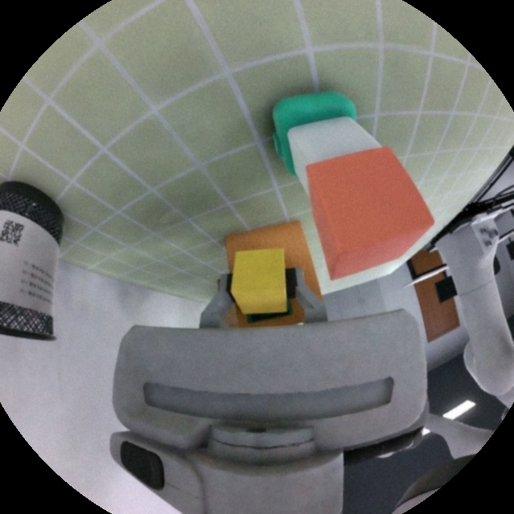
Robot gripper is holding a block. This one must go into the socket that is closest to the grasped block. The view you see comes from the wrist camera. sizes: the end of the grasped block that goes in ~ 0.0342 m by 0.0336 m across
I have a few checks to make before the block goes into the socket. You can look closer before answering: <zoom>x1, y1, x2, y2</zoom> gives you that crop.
<zoom>230, 260, 330, 360</zoom>
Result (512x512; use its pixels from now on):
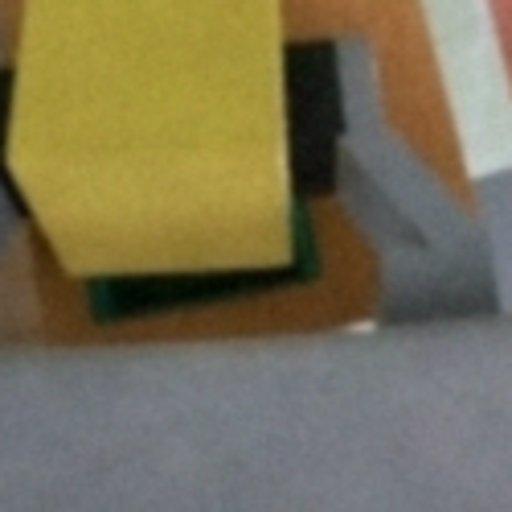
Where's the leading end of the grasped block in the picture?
(179,173)
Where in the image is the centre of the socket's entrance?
(186,192)
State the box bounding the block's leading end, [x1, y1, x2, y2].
[66, 75, 294, 277]
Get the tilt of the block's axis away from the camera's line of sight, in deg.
28°
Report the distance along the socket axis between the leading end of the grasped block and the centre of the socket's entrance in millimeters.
Unclear from nearly end-on: probably 4 to 23 mm. A look from the side would help.
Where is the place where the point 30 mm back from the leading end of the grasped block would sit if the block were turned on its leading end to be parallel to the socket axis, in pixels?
(164,130)
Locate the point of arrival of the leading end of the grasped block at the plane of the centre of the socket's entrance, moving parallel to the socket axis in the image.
(186,192)
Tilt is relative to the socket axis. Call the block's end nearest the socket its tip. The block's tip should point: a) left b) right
a
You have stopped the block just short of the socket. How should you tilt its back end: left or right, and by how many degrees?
Right, 3°
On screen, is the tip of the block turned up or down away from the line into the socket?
down
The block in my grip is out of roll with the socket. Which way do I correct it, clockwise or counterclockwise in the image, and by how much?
Counterclockwise, by 10°.
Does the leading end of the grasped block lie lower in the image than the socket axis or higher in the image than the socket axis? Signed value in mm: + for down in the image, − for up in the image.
0
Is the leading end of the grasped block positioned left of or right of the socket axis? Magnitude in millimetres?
0 mm
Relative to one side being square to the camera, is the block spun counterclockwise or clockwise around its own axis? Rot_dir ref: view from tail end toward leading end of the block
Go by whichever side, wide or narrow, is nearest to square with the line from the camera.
Clockwise
